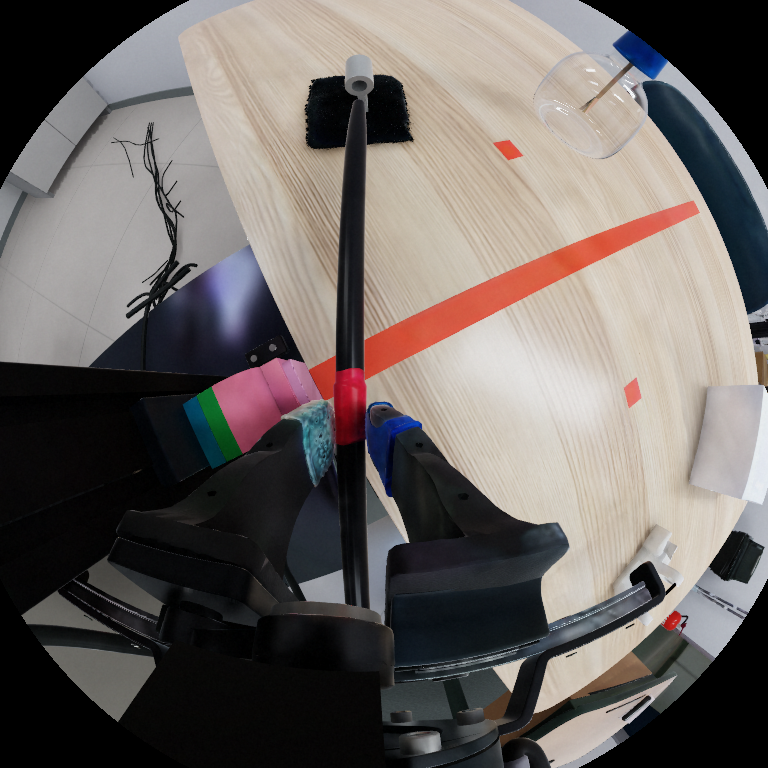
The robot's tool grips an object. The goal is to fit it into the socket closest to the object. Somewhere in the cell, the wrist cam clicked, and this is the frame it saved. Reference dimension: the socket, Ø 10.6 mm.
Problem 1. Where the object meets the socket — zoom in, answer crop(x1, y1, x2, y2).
crop(300, 50, 400, 150)
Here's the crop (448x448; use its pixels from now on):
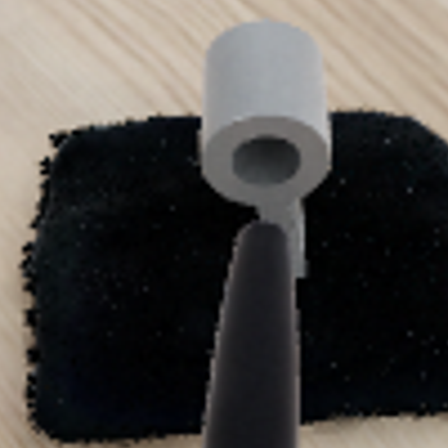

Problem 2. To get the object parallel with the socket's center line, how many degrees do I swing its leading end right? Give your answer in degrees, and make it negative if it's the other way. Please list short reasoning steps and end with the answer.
Leading end at (264, 232)
30 mm back along its center line: (255, 345)
If it were straight, that would be at (268, 354)
The difference has a component of 12.1 px left
At about 7.78 px/mm, that's 12.1 / 7.78 = 1.6 mm
Its back end leans asin(1.6 / 30) = 3° that way, so its leading end points right
Answer: -3

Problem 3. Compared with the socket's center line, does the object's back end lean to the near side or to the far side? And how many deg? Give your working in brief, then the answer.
If it were straight, the object would be seen about 36° from end-on
It's seen about 33° from end-on
Its back end leans 36 - 33 = 3° to the near side, so its leading end points to the far side
Answer: 3 deg to the near side

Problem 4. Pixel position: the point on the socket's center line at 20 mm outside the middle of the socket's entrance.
(268, 228)

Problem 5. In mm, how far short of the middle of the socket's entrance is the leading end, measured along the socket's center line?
21.2 mm

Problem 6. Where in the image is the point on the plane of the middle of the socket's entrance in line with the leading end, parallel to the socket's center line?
(262, 161)
